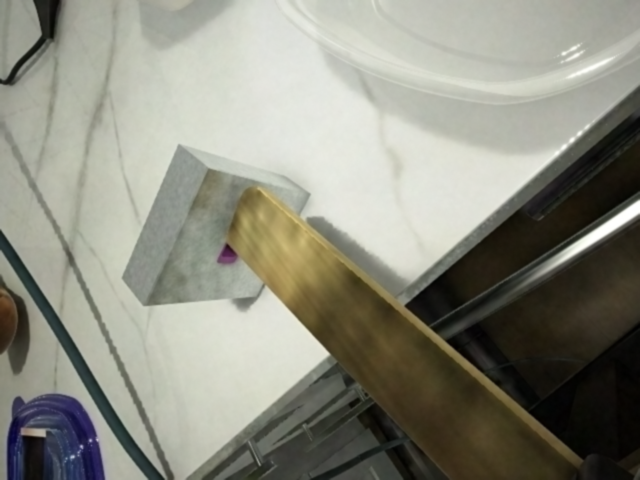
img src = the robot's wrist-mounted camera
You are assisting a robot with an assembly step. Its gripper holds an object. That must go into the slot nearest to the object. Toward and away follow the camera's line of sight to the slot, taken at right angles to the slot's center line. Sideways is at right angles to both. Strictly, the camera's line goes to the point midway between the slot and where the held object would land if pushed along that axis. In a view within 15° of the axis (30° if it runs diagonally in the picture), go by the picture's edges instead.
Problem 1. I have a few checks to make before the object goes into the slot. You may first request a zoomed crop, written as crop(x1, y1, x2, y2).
crop(70, 20, 410, 360)
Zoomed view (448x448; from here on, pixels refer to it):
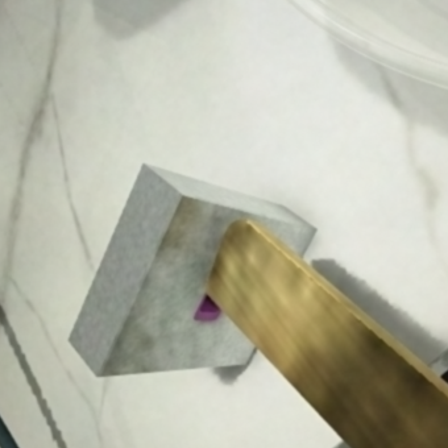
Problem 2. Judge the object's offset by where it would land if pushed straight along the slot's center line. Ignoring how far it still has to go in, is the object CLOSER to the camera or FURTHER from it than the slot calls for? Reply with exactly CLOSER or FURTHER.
CLOSER
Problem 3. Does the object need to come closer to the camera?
No.
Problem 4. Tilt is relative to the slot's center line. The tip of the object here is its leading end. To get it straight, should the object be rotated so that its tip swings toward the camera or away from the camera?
Toward the camera
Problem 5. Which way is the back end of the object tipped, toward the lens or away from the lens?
Toward the lens
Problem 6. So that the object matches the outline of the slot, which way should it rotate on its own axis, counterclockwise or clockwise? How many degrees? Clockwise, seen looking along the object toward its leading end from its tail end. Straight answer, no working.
clockwise, 2°
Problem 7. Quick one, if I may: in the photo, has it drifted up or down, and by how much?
Up, 6 mm
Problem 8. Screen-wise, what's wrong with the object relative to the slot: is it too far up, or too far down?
It's too far up on the screen.
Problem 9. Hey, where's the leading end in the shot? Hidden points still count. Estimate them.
[225, 250]
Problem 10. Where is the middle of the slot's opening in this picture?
[227, 274]
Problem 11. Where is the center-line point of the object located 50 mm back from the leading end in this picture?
[304, 330]
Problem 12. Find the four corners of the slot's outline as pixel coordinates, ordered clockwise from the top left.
[236, 233], [255, 237], [218, 312], [198, 311]
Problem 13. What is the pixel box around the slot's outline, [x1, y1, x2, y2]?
[198, 233, 255, 312]
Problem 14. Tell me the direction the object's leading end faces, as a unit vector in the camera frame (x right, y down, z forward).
[-0.55, -0.47, 0.69]
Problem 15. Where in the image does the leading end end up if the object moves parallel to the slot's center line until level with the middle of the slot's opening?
[212, 239]
